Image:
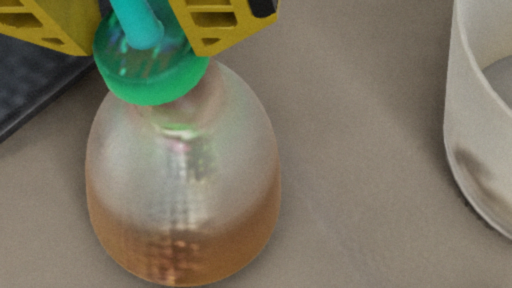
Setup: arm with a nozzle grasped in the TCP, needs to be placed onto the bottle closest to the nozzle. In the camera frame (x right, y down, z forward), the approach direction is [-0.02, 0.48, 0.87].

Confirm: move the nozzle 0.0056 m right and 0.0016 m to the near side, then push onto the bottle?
Not yet. Tilt the nozzle's tail end 11° right and 2° to the near side, pivoting on its bottom. Then make that move, and push it straight on.
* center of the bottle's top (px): (177, 74)
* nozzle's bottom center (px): (156, 59)
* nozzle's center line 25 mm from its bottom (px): (133, 7)
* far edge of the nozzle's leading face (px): (152, 15)
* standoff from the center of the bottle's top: 0.0061 m
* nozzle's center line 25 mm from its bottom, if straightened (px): (150, 7)
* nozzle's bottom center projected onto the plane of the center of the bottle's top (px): (157, 71)
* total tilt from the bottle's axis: 11°
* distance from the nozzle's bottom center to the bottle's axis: 0.0058 m
